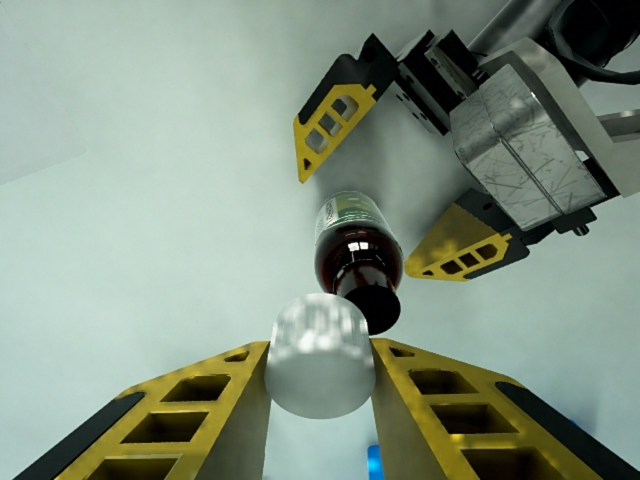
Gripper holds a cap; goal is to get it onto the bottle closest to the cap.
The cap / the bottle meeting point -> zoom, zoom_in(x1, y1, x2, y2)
zoom_in(220, 150, 460, 390)
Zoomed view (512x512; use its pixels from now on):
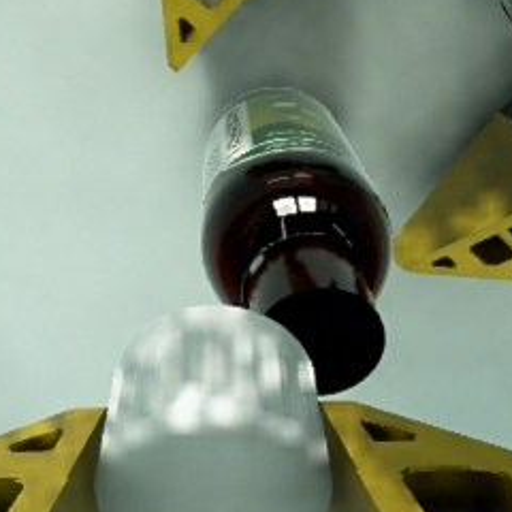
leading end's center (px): [214, 387]
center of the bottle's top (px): [319, 344]
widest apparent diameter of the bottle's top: 133 px
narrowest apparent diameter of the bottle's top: 108 px
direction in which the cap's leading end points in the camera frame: [0.01, -0.42, 0.91]
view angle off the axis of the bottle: 38°
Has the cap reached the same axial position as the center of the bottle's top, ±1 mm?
no
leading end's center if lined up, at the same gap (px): [343, 444]
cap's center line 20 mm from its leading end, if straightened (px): [213, 499]
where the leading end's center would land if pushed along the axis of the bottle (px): [214, 294]
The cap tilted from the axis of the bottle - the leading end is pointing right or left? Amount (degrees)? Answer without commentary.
0°
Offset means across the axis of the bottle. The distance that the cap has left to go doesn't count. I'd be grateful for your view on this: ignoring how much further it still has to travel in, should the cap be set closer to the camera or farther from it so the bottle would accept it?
farther
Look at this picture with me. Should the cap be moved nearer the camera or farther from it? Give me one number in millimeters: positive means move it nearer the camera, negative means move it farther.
-13.8 mm
